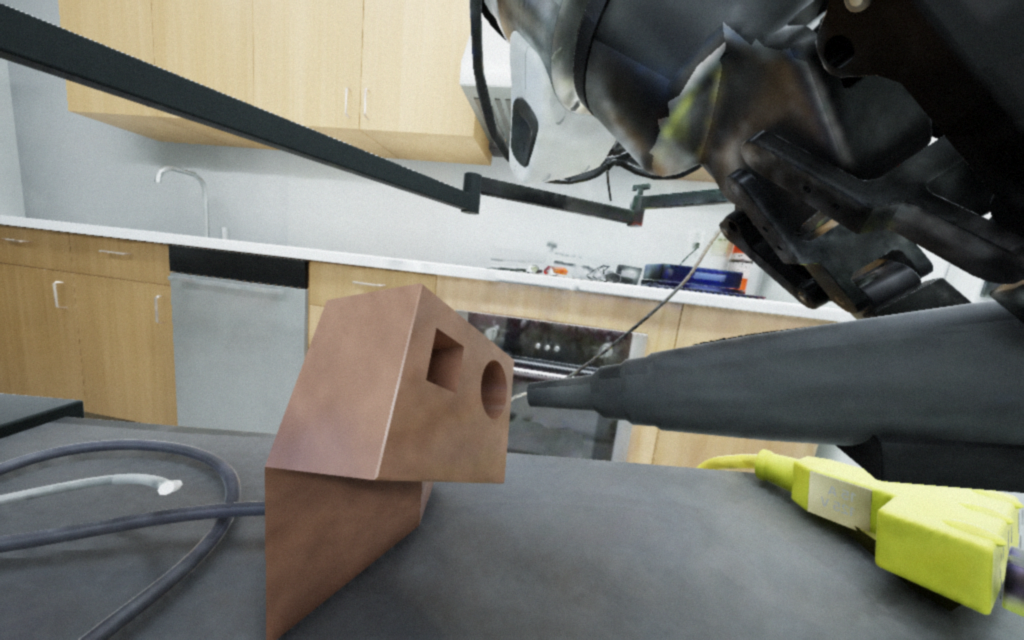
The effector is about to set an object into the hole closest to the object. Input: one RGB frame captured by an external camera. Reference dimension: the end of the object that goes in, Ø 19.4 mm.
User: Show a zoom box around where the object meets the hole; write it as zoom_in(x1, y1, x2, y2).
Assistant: zoom_in(320, 190, 680, 550)
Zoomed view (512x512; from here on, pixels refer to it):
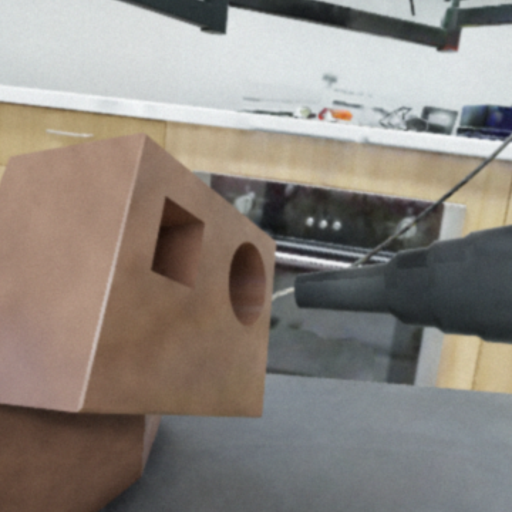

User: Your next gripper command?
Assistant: Shift the object 2.6 mm up in the image and 2.2 mm toward the camera. Then guide it straight in.
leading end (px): (300, 291)
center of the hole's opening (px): (248, 283)
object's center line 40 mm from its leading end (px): (441, 285)
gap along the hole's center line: 16.0 mm
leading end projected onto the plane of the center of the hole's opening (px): (252, 291)
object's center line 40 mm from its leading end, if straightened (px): (441, 289)
